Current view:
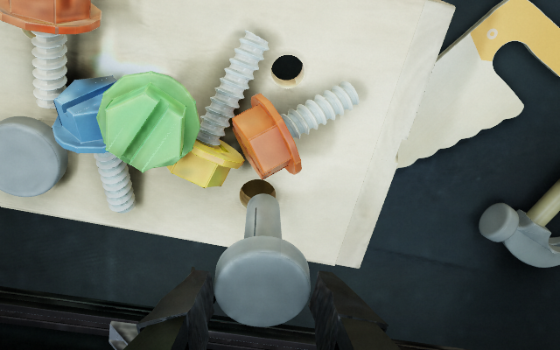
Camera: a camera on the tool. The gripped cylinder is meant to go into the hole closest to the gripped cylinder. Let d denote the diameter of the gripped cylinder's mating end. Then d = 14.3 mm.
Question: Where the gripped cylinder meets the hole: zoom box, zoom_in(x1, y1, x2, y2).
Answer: zoom_in(200, 150, 340, 290)
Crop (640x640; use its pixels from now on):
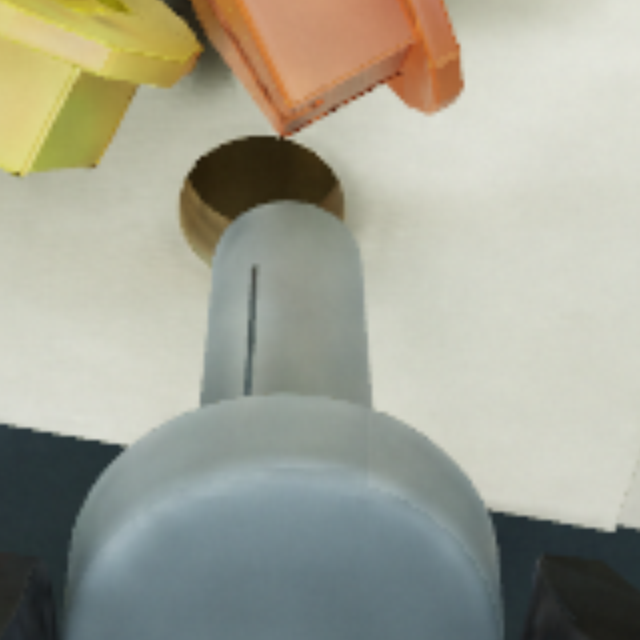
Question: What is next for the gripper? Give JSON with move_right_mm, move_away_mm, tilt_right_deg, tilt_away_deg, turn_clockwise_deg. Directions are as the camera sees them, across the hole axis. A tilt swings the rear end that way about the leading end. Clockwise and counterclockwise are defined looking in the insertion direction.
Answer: {"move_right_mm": -2.5, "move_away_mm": -1.6, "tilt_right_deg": 0, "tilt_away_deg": -1, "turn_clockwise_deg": 0}
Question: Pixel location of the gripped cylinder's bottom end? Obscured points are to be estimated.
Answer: (287, 264)
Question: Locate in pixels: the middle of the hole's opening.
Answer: (261, 210)
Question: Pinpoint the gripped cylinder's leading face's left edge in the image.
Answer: (213, 263)
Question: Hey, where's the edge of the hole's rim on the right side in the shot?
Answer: (345, 211)
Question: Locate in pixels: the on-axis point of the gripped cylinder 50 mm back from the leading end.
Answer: (284, 610)
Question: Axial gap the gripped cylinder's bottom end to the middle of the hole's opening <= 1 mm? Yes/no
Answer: no
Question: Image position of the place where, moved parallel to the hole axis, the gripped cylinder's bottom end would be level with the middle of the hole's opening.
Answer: (287, 225)
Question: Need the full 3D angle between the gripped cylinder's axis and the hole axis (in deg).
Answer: 1°
